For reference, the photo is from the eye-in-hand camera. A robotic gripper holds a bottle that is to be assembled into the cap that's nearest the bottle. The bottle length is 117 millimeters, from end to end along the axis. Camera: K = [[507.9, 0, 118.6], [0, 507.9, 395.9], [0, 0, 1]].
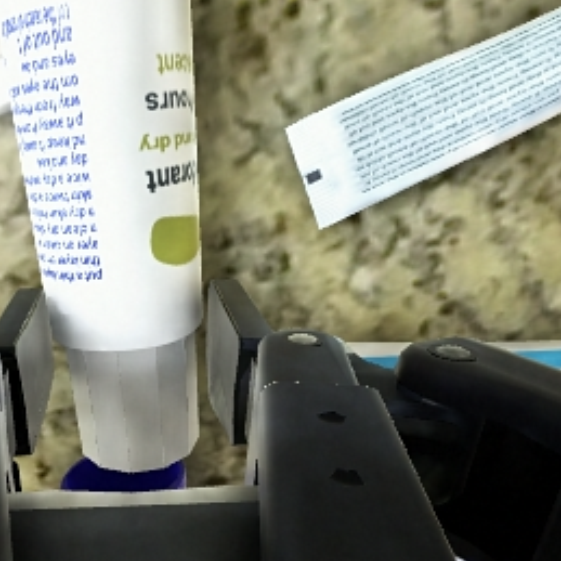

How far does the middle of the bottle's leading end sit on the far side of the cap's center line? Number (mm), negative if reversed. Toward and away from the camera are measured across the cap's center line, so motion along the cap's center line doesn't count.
-7
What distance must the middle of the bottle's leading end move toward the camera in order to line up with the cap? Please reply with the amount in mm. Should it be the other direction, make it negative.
-7
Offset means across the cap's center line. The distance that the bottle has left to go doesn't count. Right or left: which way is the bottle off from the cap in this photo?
It's off to the right.
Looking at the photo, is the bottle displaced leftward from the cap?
No
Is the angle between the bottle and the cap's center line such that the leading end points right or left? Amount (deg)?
0°
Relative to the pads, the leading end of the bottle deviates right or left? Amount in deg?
Right, 4°
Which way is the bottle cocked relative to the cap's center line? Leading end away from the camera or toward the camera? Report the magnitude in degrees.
Away, 9°
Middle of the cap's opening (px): (122, 473)
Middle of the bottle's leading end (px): (139, 436)
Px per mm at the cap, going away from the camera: 1.6
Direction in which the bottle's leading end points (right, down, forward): [0.11, 0.88, 0.47]
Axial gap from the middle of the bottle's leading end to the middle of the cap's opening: 14 mm
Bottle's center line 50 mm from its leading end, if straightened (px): (117, 250)
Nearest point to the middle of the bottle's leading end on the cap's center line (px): (117, 430)
